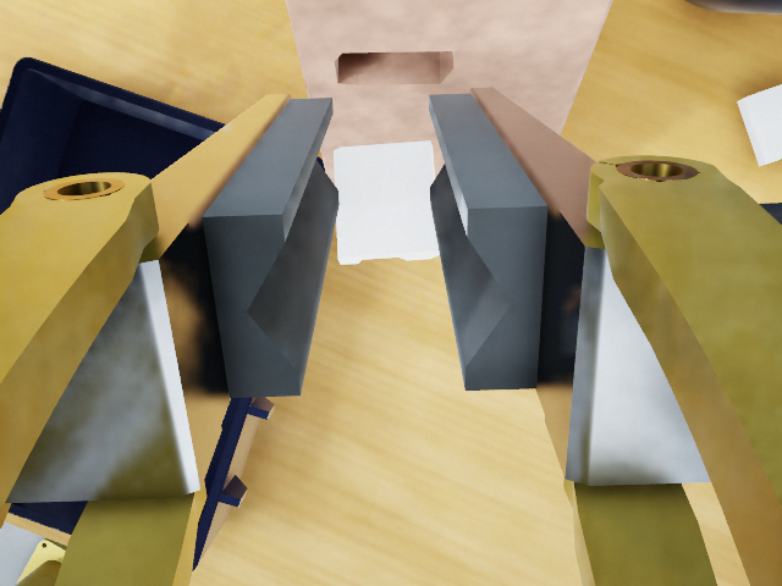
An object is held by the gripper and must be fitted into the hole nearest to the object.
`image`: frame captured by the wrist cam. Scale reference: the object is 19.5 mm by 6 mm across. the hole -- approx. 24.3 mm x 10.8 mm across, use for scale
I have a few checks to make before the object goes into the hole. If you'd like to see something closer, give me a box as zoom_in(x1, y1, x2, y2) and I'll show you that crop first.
zoom_in(220, 0, 590, 370)
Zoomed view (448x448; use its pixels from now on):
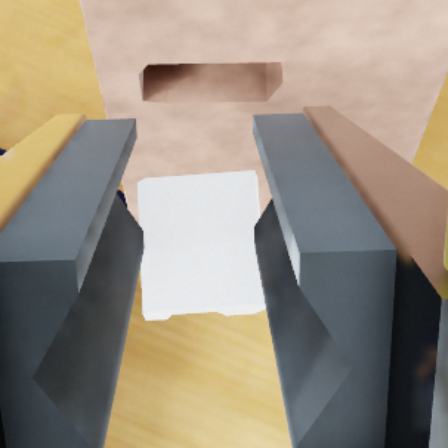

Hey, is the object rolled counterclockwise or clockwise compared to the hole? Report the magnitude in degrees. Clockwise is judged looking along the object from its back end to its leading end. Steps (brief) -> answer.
Across its leading end, its midline runs from [138, 186] to [257, 177]
Matched to the hole, that would run from [138, 185] to [257, 178]
So it's rolled about 2° counterclockwise
Final answer: 2° counterclockwise

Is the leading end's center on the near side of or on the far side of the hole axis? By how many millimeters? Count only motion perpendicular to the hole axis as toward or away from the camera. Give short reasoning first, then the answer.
Leading end at [197, 181], hole at [211, 83]
Gap along the axis ≈ 18.4 mm
Pushed straight in, it lands at [197, 86]
Its miss has a component of 2.7 px to the far side
Scale that way ≈ 3.62 px/mm
Offset = 2.7 / 3.62 = 0.7 mm
Final answer: 0.7 mm to the far side

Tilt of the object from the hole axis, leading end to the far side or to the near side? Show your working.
If it were straight, the object would be seen about 60° from end-on
It's seen about 67° from end-on
Its back end leans 67 - 60 = 7° to the far side, so its leading end points to the near side
Final answer: near side

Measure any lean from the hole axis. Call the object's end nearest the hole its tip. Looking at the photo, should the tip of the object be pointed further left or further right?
It should be pointed further right.

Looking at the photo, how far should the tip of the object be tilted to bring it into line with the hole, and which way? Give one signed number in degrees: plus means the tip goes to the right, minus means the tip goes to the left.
3°
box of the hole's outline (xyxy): [139, 62, 283, 102]
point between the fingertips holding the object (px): [196, 185]
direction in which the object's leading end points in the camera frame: [-0.06, -0.98, 0.20]
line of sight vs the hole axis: 54°
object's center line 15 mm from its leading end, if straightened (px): [197, 266]
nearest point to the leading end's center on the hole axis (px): [211, 179]
